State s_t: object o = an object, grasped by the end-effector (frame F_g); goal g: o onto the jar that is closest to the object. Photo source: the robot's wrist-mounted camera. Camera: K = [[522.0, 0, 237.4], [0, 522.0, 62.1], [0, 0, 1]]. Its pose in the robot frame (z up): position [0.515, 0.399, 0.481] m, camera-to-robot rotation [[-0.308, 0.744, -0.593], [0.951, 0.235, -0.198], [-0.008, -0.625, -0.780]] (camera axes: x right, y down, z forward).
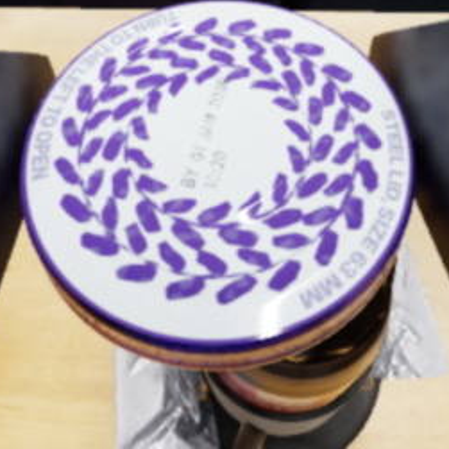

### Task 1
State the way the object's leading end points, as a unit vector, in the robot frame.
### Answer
[0.01, 0.01, -1.00]
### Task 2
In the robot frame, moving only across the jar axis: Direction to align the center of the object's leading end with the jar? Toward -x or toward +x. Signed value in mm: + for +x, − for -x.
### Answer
-18
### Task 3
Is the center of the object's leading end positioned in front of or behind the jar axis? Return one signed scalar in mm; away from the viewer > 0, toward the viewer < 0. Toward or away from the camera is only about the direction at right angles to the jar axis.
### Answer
-14
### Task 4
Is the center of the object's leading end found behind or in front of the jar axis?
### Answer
in front
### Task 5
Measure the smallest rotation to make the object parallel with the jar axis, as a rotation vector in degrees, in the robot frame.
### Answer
[0, 1, 0]
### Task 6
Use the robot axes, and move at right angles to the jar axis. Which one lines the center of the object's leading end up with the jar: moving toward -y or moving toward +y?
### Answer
+y
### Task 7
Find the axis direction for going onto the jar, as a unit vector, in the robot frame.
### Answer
[0.00, 0.00, -1.00]
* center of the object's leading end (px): (219, 159)
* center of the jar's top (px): (299, 248)
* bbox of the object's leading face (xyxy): [31, 25, 408, 370]
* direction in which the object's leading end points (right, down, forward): [0.01, 0.63, 0.77]
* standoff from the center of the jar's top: 79 mm
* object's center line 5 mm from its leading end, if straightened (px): (218, 145)
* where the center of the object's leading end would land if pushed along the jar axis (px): (229, 286)
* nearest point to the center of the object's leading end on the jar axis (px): (333, 106)
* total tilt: 1 deg
